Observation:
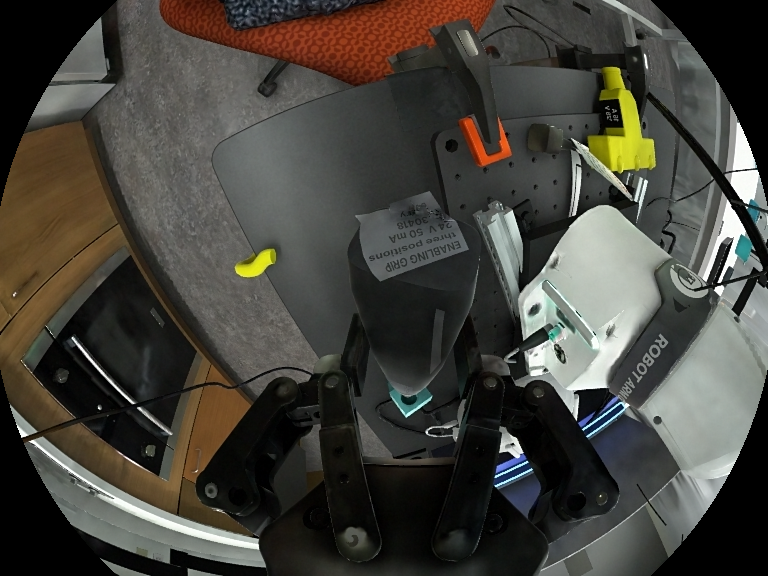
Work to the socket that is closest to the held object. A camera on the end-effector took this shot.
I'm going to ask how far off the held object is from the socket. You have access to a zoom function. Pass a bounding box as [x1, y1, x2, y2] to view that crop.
[360, 340, 460, 440]
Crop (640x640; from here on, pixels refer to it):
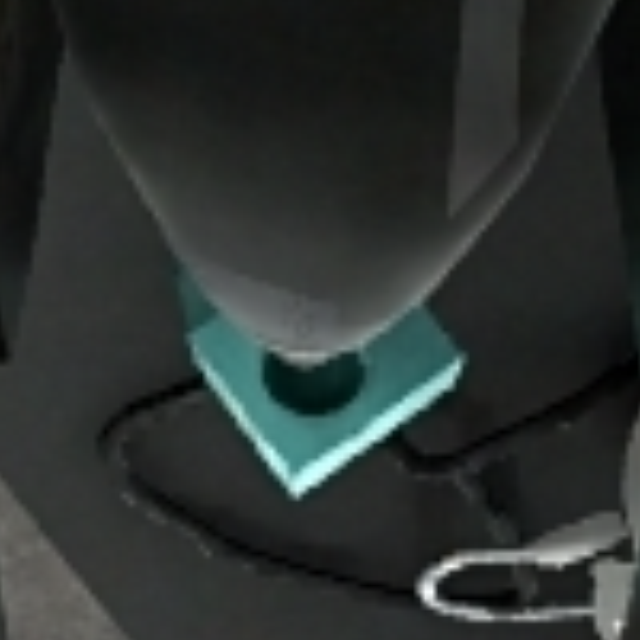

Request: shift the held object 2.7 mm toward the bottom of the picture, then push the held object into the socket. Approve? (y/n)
Yes. It's already straight, so go ahead.
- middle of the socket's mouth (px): [313, 364]
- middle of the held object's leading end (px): [304, 337]
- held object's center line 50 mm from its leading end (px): [310, 256]
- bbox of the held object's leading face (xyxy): [272, 306, 337, 368]
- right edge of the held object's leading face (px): [337, 336]
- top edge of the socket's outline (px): [311, 312]
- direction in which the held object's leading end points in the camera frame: [0.06, 0.57, 0.82]

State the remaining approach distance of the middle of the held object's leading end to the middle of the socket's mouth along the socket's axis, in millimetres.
Can't tell exactly when looking along the axis: roughly 0 to 29 mm. A side view would help.
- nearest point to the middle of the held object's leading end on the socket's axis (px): [313, 353]
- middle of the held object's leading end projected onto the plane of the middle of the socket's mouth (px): [304, 348]
